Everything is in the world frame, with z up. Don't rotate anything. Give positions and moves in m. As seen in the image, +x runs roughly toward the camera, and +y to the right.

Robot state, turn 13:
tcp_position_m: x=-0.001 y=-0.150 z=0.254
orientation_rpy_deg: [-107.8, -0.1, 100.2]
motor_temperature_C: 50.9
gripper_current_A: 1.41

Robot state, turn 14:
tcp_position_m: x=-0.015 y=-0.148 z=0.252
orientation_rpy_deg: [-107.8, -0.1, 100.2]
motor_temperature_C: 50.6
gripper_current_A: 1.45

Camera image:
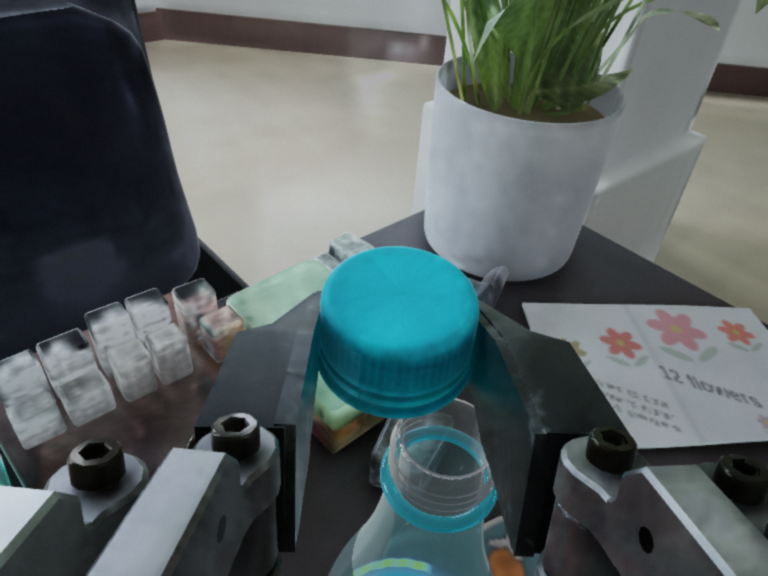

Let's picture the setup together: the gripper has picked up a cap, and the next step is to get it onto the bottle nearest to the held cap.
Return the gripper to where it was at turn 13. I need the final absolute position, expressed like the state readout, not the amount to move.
x=-0.001 y=-0.150 z=0.254
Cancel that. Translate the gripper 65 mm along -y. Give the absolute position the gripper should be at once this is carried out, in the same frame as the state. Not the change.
x=-0.015 y=-0.213 z=0.252
